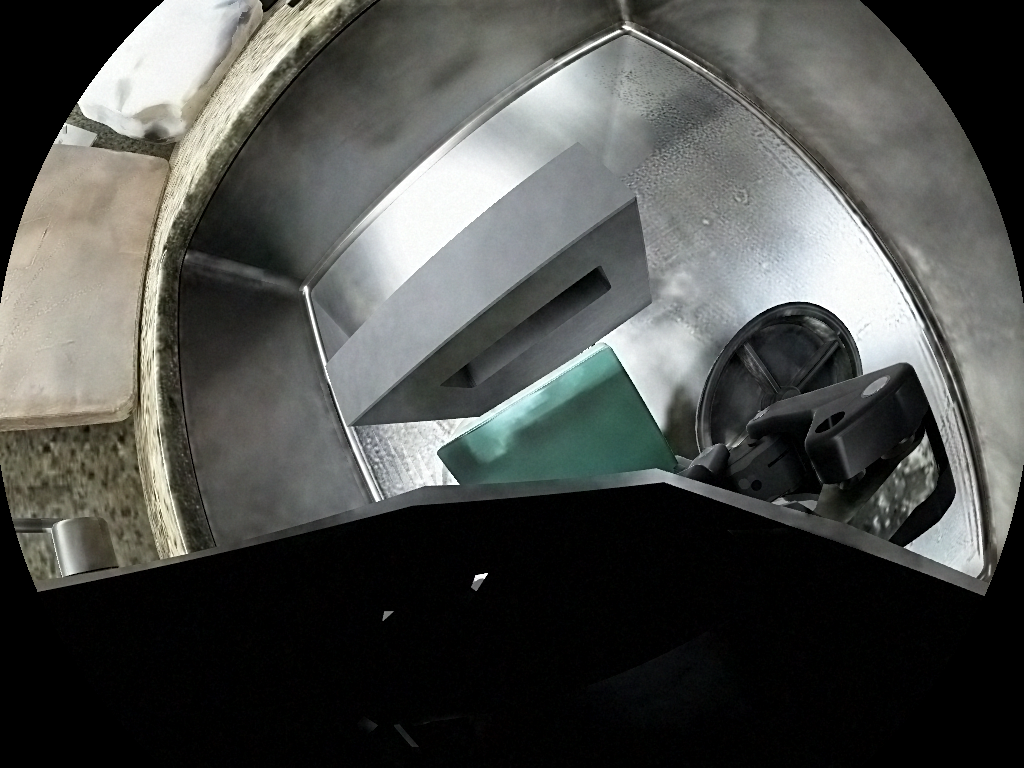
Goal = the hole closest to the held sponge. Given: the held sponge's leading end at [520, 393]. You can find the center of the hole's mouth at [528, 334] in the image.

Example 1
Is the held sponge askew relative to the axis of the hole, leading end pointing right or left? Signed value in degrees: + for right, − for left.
-3
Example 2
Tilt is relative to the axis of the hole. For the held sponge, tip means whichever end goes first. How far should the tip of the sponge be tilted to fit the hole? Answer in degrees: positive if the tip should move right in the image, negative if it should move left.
+3°
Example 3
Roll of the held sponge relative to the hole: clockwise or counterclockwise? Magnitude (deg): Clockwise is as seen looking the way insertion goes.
Clockwise, 4°
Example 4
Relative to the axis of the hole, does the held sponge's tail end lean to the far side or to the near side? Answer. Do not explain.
Far side
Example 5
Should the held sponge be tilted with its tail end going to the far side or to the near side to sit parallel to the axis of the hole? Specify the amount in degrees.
Near side, 20°
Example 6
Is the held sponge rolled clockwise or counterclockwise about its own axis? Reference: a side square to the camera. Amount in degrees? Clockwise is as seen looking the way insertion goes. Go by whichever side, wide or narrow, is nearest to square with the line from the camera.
Counterclockwise, 15°
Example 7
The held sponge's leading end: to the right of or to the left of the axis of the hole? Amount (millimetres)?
Left, 13.6 mm
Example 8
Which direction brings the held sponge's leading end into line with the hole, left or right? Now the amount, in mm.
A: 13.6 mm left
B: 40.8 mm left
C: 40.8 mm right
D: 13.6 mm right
D
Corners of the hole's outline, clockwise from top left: [438, 386], [600, 264], [612, 288], [474, 388]
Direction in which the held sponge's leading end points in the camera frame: [-0.56, -0.82, -0.08]
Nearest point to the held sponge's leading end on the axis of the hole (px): [552, 374]
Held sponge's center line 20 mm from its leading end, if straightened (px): [548, 442]
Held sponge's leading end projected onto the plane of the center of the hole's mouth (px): [496, 353]
